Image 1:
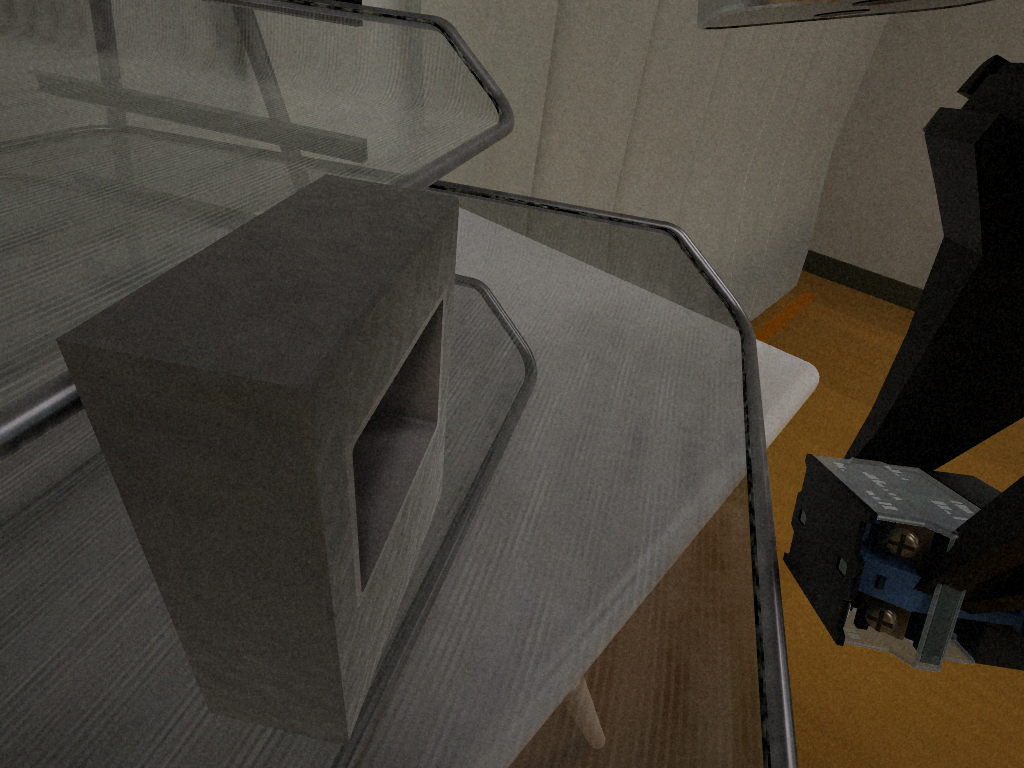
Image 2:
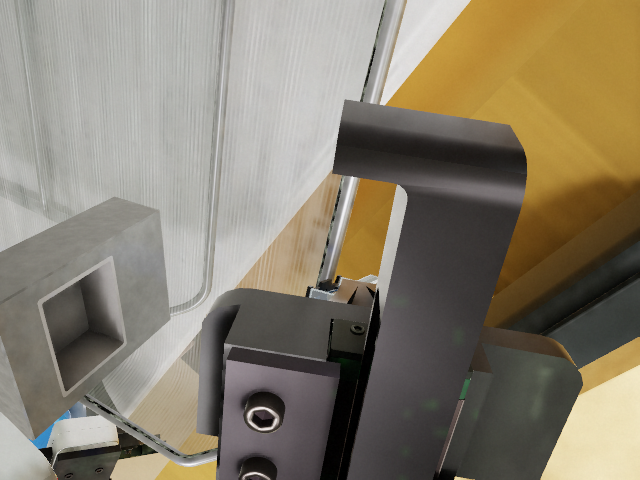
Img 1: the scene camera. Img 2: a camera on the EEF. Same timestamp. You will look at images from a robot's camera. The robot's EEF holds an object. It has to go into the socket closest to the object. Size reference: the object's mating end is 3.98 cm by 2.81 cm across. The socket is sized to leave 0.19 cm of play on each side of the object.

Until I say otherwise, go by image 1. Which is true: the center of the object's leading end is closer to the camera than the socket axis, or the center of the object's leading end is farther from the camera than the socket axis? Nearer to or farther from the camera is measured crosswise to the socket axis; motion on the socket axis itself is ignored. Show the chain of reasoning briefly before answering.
Image 1: leading end at (820, 539), socket at (406, 433)
Image 2: leading end at (314, 321), socket at (88, 325)
Let g be the gap along the axis, d the offset away from image 1's camera, and s the offset downward in image 1
s ≈ 3.8 mm
In image 1 it looks 90.3 mm out along the axis: 0.97 g + 0.23 d = 90.3
In image 2 it looks -30.3 mm across the axis (down is positive): -0.99 d - 0.14 s = -30.3
Solving: g = 86.0 mm, d = 30.1 mm
Final answer: farther
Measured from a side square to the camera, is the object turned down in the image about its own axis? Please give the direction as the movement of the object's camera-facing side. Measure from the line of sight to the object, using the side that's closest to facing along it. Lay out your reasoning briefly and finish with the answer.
Across its leading end, its midline runs from (806, 597) to (834, 479)
Square to the camera, that would run from (818, 608) to (822, 474)
So it's rolled about 25° down in the image
Final answer: yes
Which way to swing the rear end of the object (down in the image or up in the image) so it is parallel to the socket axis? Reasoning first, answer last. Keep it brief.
Leading end at (820, 539)
10 mm back along its center line: (869, 546)
If it were straight, that would be at (868, 549)
The difference has a component of 3.4 px up in the image
At about 4.78 px/mm, that's 3.4 / 4.78 = 0.7 mm
Its rear end leans asin(0.7 / 10) = 4° that way, so its leading end points down in the image
Final answer: down
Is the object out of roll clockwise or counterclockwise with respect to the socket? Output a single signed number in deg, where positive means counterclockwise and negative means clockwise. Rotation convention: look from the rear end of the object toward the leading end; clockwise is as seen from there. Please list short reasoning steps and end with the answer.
Across its leading end, its midline runs from (806, 597) to (834, 479)
Matched to the socket, that would run from (799, 580) to (844, 493)
So it's rolled about 21° clockwise
Final answer: -21
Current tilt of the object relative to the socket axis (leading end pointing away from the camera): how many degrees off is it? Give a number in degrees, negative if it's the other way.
2
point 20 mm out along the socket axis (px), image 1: (518, 456)
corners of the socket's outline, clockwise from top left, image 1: (443, 297), (437, 425), (361, 595), (352, 448)
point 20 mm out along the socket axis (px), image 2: (128, 342)
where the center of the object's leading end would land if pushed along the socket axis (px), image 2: (125, 257)
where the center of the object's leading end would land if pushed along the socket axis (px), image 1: (432, 459)
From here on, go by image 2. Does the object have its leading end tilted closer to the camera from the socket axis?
no
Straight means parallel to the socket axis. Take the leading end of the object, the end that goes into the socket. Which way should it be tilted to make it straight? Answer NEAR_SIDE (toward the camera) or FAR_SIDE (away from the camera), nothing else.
NEAR_SIDE
